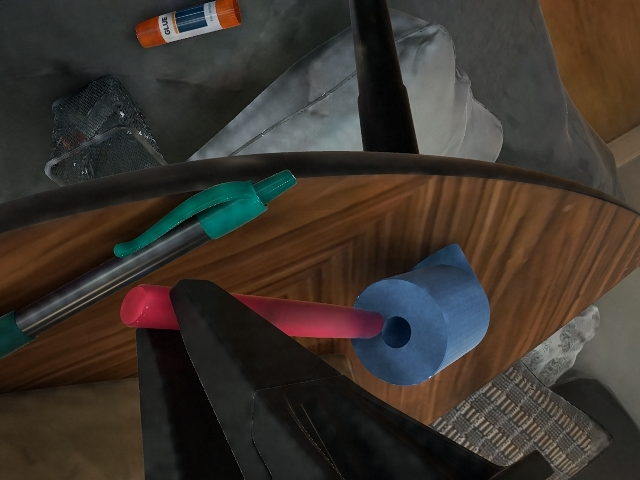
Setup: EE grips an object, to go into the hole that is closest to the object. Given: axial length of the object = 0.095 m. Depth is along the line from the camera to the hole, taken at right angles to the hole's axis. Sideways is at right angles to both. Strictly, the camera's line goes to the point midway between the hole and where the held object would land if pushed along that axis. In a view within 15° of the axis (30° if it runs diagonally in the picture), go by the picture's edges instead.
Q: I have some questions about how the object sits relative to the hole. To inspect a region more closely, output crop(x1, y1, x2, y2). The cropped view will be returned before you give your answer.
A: crop(270, 250, 410, 390)
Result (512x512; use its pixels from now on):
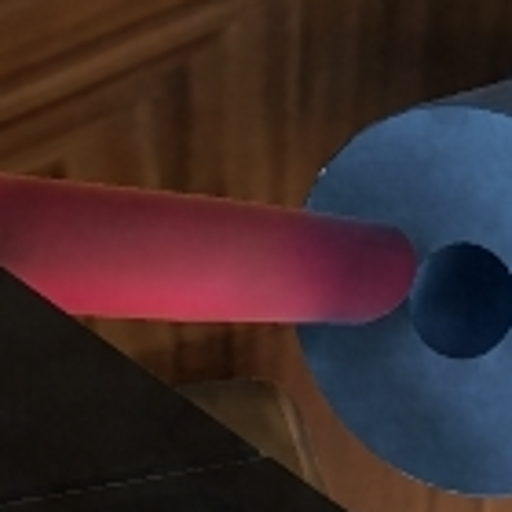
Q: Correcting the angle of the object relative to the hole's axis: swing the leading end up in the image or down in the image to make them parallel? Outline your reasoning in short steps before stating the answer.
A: Leading end at (385,270)
50 mm back along its center line: (17,237)
If it were straight, that would be at (68,398)
The difference has a component of 168.7 px up in the image
At about 14.2 px/mm, that's 168.7 / 14.2 = 11.9 mm
Its rear end leans asin(11.9 / 50) = 14° that way, so its leading end points down in the image
Answer: up
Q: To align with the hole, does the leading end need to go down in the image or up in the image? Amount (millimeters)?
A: down, 5.1 mm
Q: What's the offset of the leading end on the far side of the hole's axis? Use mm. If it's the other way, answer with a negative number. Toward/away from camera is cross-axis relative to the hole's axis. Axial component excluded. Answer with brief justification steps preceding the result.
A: Leading end at (385,270), hole at (461,301)
Gap along the axis ≈ 1.7 mm
Pushed straight in, it lands at (394,266)
Its miss has a component of 47.7 px away from the camera
Scale that way ≈ 9.98 px/mm
Offset = 47.7 / 9.98 = 4.8 mm
Answer: 4.8
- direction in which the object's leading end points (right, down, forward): [0.60, 0.15, 0.79]
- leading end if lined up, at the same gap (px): (453,305)
